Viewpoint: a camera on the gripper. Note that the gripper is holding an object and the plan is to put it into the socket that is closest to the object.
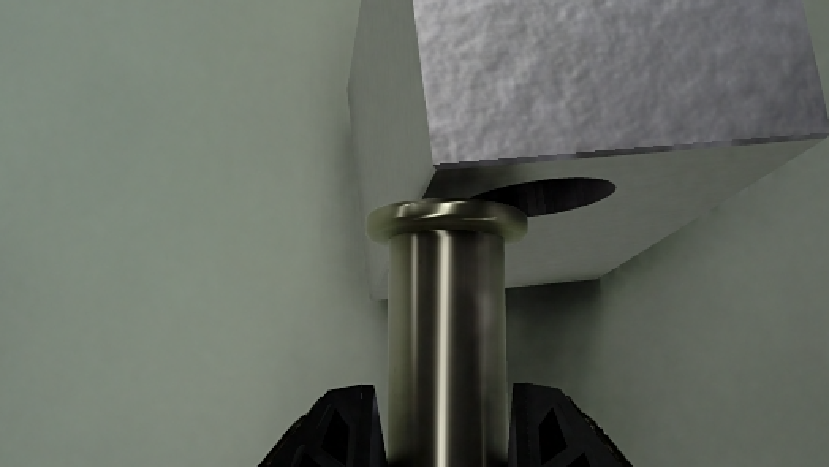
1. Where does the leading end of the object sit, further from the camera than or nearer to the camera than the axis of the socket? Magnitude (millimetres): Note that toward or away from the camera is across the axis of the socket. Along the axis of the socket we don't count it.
8.4 mm nearer
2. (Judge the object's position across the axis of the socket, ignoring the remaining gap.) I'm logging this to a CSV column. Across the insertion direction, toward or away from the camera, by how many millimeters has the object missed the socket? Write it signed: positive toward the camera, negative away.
8.4
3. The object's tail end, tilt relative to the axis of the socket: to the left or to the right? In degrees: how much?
6.7 deg left
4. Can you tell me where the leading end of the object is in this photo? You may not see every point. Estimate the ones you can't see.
x=446, y=215
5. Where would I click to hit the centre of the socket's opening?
x=535, y=199
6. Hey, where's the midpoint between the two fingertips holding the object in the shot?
x=445, y=450
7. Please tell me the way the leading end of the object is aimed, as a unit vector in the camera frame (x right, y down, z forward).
[0.01, -0.97, 0.25]
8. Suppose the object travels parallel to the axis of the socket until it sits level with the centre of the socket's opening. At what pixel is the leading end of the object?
x=443, y=196
